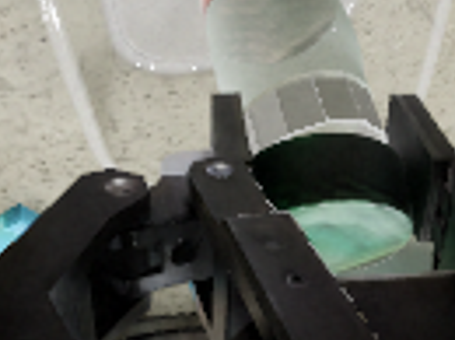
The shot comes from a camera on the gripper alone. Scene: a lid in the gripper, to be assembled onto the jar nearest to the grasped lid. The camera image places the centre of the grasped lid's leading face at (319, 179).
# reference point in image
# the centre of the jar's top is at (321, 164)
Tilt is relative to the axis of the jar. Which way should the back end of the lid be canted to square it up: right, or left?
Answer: It should be canted right.

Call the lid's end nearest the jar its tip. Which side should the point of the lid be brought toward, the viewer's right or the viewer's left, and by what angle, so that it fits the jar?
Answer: The viewer's left, 9°
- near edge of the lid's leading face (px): (304, 132)
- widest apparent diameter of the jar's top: 142 px
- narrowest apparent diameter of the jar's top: 74 px
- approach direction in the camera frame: [-0.17, -0.72, 0.68]
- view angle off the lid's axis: 60 degrees
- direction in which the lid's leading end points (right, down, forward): [-0.01, -0.76, 0.65]
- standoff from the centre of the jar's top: 6.0 mm
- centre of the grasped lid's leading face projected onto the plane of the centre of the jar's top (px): (313, 159)
